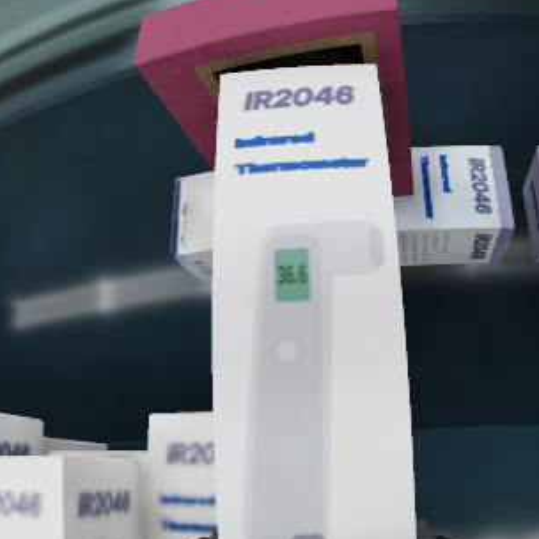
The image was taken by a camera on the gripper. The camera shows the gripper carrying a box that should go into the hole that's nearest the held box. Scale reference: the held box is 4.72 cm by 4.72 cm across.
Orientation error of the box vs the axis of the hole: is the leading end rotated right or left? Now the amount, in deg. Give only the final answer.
right, 1°

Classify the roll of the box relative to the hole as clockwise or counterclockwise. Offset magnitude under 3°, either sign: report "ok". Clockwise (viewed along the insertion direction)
clockwise

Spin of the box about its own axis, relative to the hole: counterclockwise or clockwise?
clockwise

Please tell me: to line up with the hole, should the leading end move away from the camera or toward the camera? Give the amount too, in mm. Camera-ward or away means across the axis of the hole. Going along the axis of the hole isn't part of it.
away, 2 mm

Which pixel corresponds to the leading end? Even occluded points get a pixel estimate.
(302,110)

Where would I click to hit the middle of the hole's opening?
(300,100)

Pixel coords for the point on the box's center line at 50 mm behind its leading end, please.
(307,233)

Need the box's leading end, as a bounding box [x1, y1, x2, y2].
[220, 62, 375, 153]

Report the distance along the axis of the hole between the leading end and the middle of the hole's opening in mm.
7 mm

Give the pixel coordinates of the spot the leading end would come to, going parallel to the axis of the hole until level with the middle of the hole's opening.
(301,96)
